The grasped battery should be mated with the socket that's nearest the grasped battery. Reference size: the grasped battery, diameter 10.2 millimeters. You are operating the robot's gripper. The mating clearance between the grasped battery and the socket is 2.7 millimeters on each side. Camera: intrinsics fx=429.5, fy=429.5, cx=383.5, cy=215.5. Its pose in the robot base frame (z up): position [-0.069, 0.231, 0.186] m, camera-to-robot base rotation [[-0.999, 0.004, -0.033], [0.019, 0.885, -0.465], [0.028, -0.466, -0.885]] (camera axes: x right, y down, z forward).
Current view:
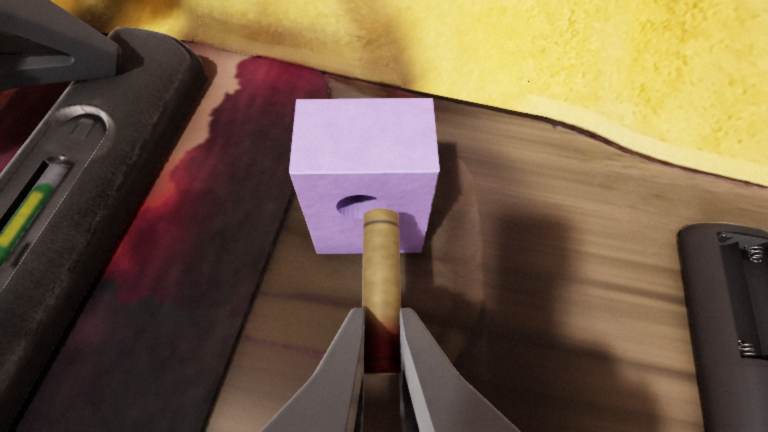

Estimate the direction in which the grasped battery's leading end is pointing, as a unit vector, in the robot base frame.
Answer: [-0.01, -1.00, 0.07]
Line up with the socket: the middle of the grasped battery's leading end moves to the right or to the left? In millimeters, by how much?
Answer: 6.1 mm left
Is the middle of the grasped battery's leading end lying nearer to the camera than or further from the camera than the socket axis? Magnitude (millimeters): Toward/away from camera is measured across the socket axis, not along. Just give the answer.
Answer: 11.4 mm nearer
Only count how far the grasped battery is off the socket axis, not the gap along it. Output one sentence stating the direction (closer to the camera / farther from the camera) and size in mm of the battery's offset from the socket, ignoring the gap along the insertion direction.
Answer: The battery is 11.4 mm closer to the camera.
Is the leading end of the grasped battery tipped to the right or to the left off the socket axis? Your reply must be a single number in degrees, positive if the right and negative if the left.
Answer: 0
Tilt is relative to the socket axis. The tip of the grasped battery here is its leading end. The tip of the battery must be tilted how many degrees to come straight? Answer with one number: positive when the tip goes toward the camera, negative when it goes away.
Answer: -4°
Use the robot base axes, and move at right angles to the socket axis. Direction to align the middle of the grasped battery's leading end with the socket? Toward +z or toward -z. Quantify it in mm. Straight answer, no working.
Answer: 11.5 mm -z
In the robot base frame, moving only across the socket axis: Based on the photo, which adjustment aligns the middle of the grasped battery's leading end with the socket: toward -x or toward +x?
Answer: +x
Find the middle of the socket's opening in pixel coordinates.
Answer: [360, 207]
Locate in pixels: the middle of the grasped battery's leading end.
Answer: [380, 211]
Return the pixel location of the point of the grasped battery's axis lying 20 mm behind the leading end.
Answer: [381, 278]
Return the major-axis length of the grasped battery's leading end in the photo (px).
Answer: 35
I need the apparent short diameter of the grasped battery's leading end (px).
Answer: 14
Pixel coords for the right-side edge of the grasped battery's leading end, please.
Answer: [398, 211]
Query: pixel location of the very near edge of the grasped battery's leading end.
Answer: [381, 203]
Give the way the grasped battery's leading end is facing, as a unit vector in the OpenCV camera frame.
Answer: [-0.01, -0.91, 0.40]
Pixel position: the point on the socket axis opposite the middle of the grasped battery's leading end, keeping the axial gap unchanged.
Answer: [360, 228]
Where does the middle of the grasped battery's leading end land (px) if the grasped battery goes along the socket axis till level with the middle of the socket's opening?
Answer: [380, 188]
